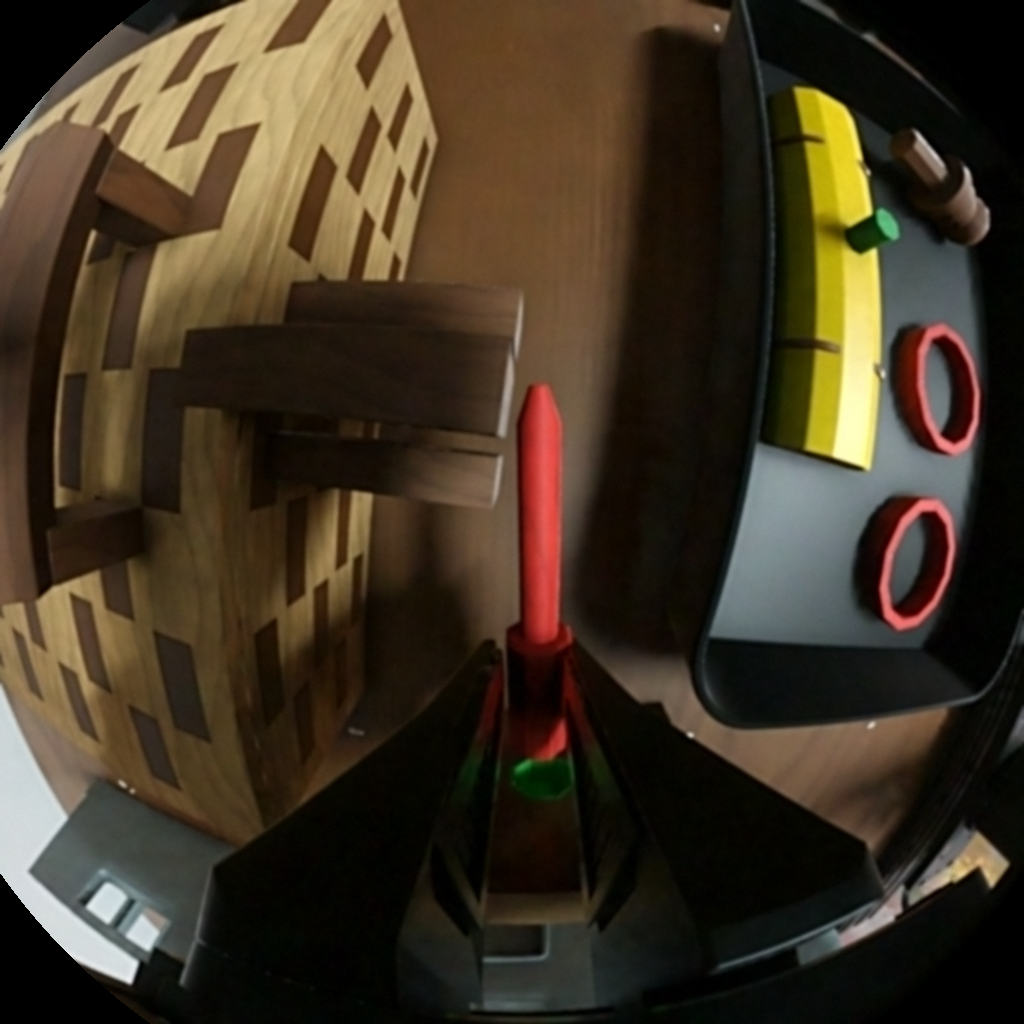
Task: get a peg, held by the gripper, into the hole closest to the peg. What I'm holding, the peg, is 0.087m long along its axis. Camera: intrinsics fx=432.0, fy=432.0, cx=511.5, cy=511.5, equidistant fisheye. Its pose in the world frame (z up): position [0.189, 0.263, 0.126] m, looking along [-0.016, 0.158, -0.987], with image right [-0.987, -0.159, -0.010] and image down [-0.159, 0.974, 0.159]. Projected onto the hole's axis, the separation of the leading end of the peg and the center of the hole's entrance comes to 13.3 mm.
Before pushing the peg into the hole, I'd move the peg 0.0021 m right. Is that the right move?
No. Swing the peg's rear end 10° farther from the camera, pivoting on its leading end. Then make that move, and guide it straight in.

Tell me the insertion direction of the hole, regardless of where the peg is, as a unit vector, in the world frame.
[-0.17, 0.99, 0.00]

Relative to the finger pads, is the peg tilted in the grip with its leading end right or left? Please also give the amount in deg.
Left, 1°

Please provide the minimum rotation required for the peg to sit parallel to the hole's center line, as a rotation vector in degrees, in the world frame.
[10, 2, -1]

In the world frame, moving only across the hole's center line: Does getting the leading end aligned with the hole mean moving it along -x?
Yes

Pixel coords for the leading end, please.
(536, 741)

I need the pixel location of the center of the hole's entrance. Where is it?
(543, 776)

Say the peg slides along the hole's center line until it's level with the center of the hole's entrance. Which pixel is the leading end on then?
(535, 776)

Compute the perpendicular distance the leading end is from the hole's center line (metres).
0.0021 m
